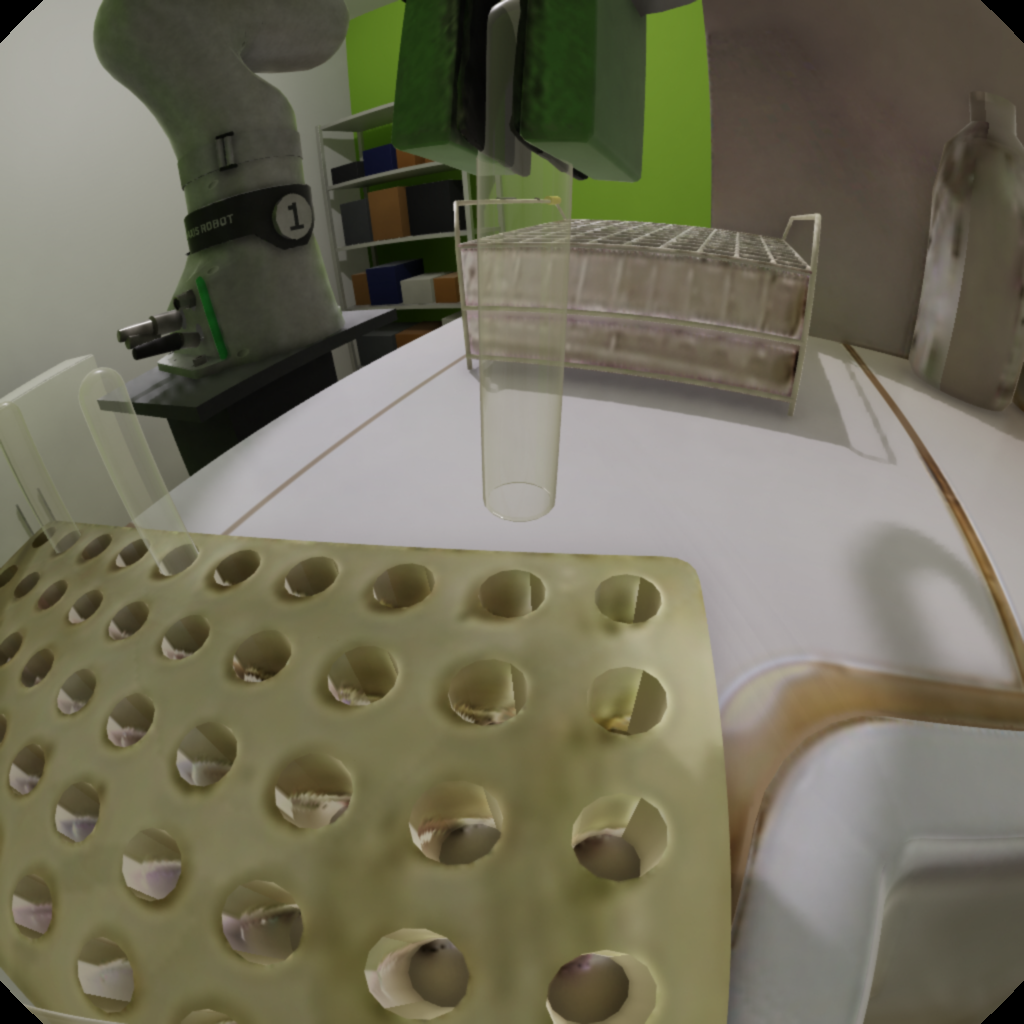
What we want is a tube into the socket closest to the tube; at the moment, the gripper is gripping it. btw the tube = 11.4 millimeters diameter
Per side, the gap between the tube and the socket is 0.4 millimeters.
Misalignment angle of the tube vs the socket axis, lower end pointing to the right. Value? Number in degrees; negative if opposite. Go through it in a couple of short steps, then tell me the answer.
Lower end at (519, 501)
50 mm back along its center line: (525, 156)
If it were straight, that would be at (495, 157)
The difference has a component of 29.1 px to the right
At about 8.46 px/mm, that's 29.1 / 8.46 = 3.4 mm
Its top leans asin(3.4 / 50) = 4° that way, so its lower end points to the left
So: -4
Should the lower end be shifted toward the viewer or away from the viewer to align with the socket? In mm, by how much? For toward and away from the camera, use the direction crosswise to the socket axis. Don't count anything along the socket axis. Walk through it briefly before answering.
Lower end at (519, 501), socket at (512, 592)
Gap along the axis ≈ 19.6 mm
Pushed straight in, it lands at (524, 589)
Its miss has a component of 2.2 px away from the viewer
Scale that way ≈ 3.88 px/mm
Offset = 2.2 / 3.88 = 0.6 mm
So: 0.6 mm toward
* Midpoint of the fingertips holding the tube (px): (525, 155)
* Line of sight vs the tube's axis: 55°
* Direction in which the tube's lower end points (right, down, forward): [-0.01, 0.80, 0.60]
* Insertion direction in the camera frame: [0.06, 0.81, 0.59]
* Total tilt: 4°
